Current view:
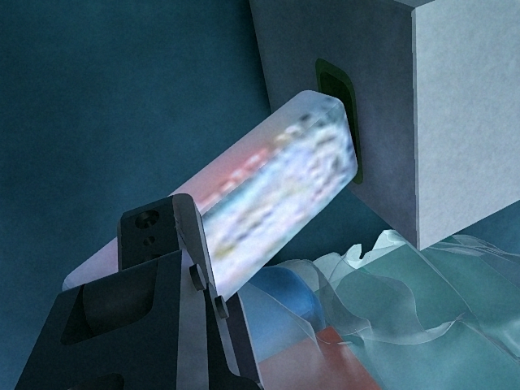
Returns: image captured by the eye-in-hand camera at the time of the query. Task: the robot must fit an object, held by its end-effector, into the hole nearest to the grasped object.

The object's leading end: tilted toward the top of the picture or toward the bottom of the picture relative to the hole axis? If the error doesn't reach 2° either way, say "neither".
Up
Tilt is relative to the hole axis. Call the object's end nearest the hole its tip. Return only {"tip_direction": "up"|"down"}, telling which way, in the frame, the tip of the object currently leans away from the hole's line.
{"tip_direction": "up"}
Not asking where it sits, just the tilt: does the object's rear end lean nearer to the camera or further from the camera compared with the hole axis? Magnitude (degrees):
Nearer, 10°
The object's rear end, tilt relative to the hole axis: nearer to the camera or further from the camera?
Nearer
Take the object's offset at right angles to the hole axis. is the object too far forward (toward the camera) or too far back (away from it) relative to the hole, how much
too far forward, 6 mm
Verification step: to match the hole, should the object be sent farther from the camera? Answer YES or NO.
YES
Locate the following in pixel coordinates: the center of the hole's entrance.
(339, 123)
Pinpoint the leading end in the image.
(336, 129)
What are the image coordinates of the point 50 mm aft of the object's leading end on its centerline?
(235, 217)
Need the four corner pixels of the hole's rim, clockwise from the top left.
(318, 67), (350, 86), (359, 178), (330, 153)
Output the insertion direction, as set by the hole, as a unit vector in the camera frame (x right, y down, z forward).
[0.89, -0.40, 0.24]
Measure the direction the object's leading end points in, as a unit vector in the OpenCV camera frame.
[0.70, -0.61, 0.37]
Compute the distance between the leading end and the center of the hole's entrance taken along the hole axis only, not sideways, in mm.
5 mm
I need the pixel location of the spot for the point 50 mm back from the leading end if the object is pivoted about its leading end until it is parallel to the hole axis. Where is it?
(207, 184)
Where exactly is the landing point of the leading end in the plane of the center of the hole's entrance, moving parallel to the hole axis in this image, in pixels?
(347, 124)
